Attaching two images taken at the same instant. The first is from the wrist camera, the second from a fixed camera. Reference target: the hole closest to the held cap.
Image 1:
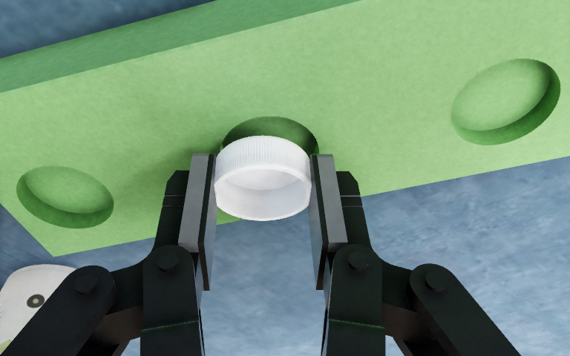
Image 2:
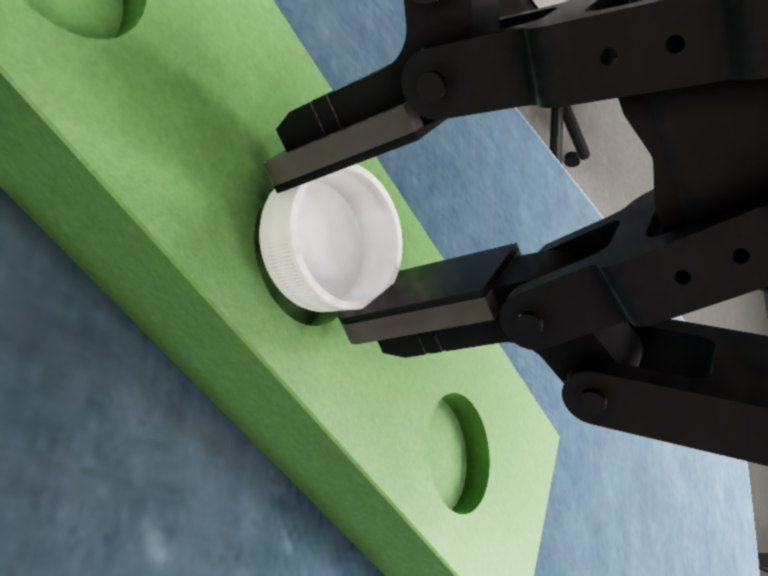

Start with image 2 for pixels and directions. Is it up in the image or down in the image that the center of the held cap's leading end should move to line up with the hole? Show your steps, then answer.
Leading end at (311, 243), hole at (307, 254)
Gap along the axis ≈ 3.0 mm
Pushed straight in, it lands at (301, 246)
Its miss has a component of 9.8 px up in the image
Scale that way ≈ 4.37 px/mm
Offset = 9.8 / 4.37 = 2.2 mm
Answer: down

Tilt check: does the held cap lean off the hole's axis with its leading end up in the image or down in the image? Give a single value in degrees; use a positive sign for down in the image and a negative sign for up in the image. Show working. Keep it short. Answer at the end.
Leading end at (311, 243)
10 mm back along its center line: (340, 236)
If it were straight, that would be at (345, 232)
The difference has a component of 2.2 px down in the image
At about 4.6 px/mm, that's 2.2 / 4.6 = 0.5 mm
Its tail end leans asin(0.5 / 10) = 3° that way, so its leading end points up in the image
Answer: -3

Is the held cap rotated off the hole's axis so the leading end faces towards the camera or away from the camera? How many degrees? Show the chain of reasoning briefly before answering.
If it were straight, the held cap would be seen about 51° from end-on
It's seen about 40° from end-on
Its tail end leans 51 - 40 = 11° towards the camera, so its leading end points away from the camera
Answer: 11° away
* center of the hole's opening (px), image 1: (269, 155)
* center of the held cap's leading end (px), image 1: (262, 162)
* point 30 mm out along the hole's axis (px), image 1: (271, 224)
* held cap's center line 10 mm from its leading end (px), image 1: (262, 187)
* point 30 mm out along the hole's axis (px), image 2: (414, 223)
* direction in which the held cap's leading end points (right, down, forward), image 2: [-0.70, 0.10, 0.70]
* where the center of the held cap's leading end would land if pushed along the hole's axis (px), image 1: (262, 156)

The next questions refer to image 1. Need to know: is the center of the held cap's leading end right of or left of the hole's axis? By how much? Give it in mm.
2.4 mm left

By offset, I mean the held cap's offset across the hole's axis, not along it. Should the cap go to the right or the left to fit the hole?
It should go to the right.
